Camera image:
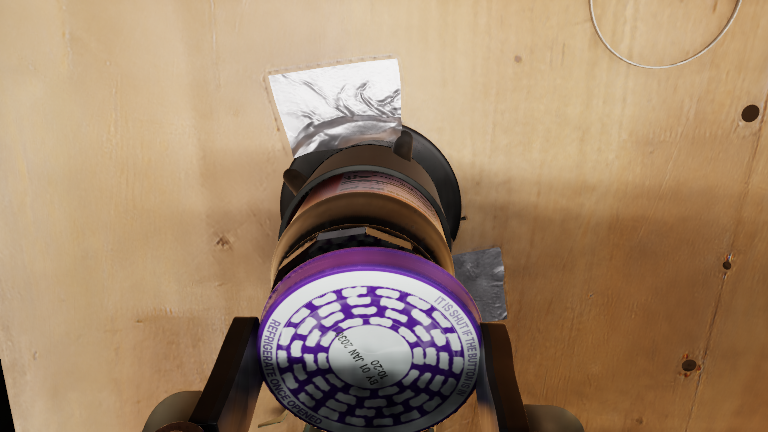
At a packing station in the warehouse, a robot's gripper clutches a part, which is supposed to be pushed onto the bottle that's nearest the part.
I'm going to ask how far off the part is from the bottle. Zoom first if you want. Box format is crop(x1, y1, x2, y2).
crop(190, 2, 620, 432)
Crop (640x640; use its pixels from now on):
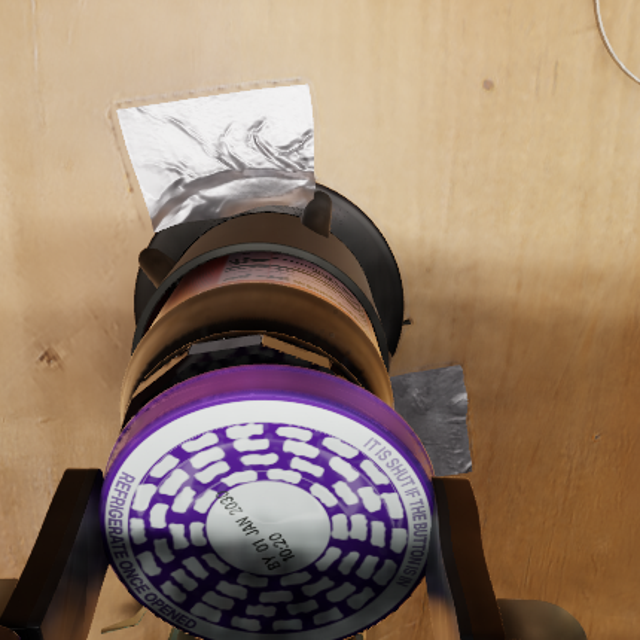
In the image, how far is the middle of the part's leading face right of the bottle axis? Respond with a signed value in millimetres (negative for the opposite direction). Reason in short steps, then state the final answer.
Leading end at [269, 505], bottle at [247, 474]
Gap along the axis ≈ 12.8 mm
Pushed straight on, it lands at [271, 475]
Its miss has a component of 23.7 px right
Scale that way ≈ 4.54 px/mm
Offset = 23.7 / 4.54 = 5.2 mm
Final answer: +5.2
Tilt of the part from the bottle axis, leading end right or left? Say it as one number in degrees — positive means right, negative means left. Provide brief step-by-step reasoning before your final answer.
Leading end at [269, 505]
10 mm back along its center line: [267, 540]
If it were straight, that would be at [268, 532]
The difference has a component of 0.1 px left
At about 5.23 px/mm, that's 0.1 / 5.23 = 0.0 mm
Its rear end leans asin(0.0 / 10) = 0° that way
Final answer: 0
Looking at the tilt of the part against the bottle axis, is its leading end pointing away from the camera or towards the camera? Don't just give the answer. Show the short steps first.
If it were straight, the part would be seen about 30° from end-on
It's seen about 41° from end-on
Its rear end leans 41 - 30 = 11° away from the camera, so its leading end points towards the camera
Final answer: towards
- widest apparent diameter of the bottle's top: 274 px
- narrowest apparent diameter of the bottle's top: 244 px
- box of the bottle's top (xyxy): [110, 344, 384, 592]
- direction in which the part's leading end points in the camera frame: [0.02, -0.45, 0.89]
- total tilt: 11°
